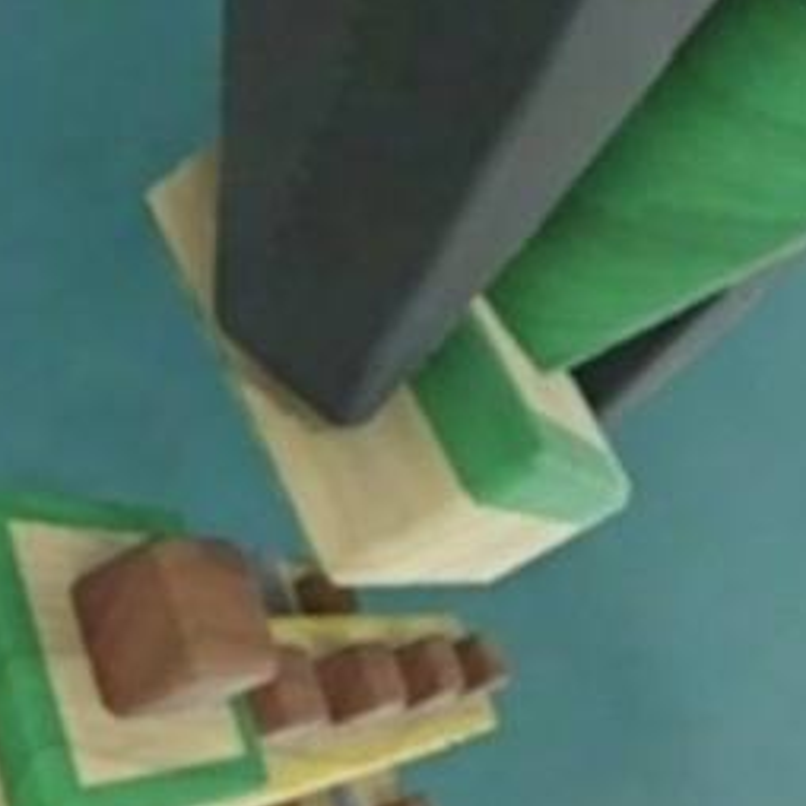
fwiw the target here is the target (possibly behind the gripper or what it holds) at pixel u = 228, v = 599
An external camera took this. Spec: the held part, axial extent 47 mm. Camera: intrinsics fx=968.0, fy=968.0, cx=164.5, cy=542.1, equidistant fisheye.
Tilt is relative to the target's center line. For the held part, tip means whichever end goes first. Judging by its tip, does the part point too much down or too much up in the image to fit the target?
down

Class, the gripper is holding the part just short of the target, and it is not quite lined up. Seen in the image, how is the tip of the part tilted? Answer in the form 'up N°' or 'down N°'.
down 3.1°

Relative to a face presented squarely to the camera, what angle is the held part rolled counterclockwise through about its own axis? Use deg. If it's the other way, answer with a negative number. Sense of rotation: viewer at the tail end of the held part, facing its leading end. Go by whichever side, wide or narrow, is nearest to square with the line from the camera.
-22.1

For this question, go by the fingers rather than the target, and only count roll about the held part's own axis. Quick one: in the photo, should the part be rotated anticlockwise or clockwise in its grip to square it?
It should be rotated clockwise in its grip.

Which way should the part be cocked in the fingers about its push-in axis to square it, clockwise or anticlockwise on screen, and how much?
clockwise, 2.0°

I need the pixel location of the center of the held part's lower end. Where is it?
(328, 407)

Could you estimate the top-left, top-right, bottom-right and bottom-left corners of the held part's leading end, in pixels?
(131, 195), (334, 296), (482, 586), (316, 592)

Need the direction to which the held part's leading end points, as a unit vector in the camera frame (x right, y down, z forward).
[-0.71, 0.47, 0.52]

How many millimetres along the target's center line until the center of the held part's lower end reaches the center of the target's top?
16.1 mm

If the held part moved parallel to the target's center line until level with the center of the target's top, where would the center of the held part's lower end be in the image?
(176, 498)
